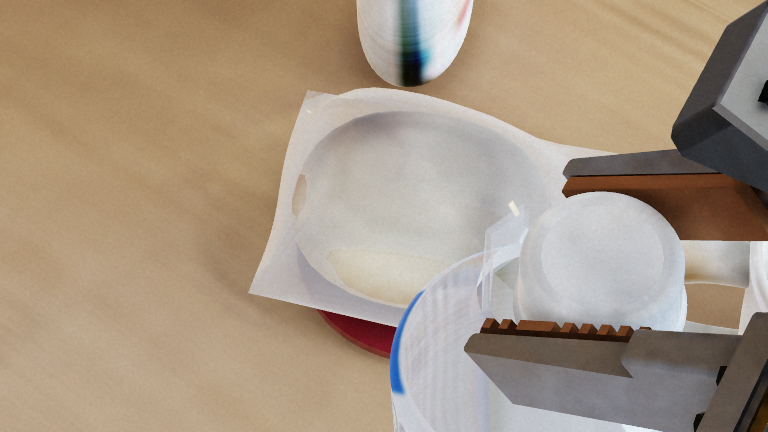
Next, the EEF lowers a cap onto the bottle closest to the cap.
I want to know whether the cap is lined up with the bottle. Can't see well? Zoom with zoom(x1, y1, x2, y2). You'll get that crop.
zoom(340, 52, 720, 432)
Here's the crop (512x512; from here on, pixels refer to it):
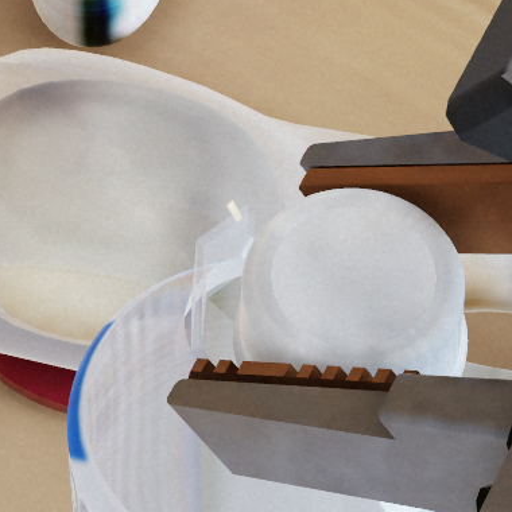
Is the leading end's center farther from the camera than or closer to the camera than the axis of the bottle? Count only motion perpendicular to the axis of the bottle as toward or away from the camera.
closer
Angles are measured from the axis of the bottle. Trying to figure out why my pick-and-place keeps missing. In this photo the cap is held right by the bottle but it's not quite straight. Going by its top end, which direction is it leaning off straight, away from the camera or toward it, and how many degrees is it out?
Toward the camera, 5°
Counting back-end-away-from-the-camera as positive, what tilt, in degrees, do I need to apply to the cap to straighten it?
5 degrees
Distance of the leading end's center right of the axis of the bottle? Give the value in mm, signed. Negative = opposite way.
10.0
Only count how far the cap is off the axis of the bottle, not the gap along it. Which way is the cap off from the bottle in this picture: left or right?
right
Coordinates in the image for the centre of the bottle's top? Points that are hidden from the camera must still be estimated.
[278, 273]
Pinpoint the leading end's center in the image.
[349, 342]
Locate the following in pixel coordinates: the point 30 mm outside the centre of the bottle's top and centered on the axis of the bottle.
[286, 134]
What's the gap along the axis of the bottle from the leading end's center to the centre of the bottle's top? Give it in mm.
4.2 mm
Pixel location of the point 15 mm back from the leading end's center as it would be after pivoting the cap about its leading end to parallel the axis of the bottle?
[355, 275]
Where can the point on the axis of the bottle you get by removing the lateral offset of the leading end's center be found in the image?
[279, 254]
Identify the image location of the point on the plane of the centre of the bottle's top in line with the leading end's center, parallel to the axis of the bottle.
[347, 360]
